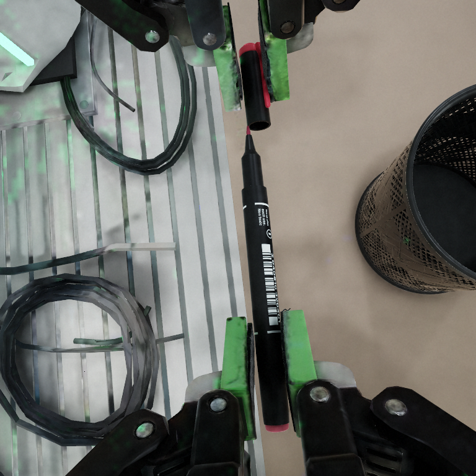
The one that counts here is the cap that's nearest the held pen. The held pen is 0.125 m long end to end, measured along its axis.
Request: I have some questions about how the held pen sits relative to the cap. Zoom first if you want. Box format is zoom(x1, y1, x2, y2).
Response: zoom(190, 100, 290, 200)
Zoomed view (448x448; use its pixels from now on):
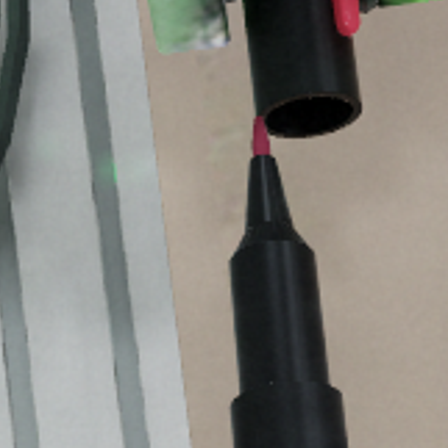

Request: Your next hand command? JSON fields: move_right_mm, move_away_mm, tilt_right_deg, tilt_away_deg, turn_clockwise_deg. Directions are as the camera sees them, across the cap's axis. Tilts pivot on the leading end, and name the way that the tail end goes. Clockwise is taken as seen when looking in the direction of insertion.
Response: {"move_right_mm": 5.1, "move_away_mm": 2.5, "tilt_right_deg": 1, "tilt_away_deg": 8, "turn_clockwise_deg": 0}

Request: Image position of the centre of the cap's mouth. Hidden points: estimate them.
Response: (309, 116)

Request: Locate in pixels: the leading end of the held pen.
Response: (258, 116)

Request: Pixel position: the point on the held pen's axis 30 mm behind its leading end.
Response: (285, 393)

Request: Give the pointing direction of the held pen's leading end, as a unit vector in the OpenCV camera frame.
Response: [-0.08, -0.96, 0.27]

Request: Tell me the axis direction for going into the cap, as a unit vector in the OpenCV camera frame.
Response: [-0.11, -0.98, 0.14]

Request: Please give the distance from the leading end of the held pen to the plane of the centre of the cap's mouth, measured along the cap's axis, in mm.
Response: 0.3 mm

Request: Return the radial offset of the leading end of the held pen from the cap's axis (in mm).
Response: 5.6 mm
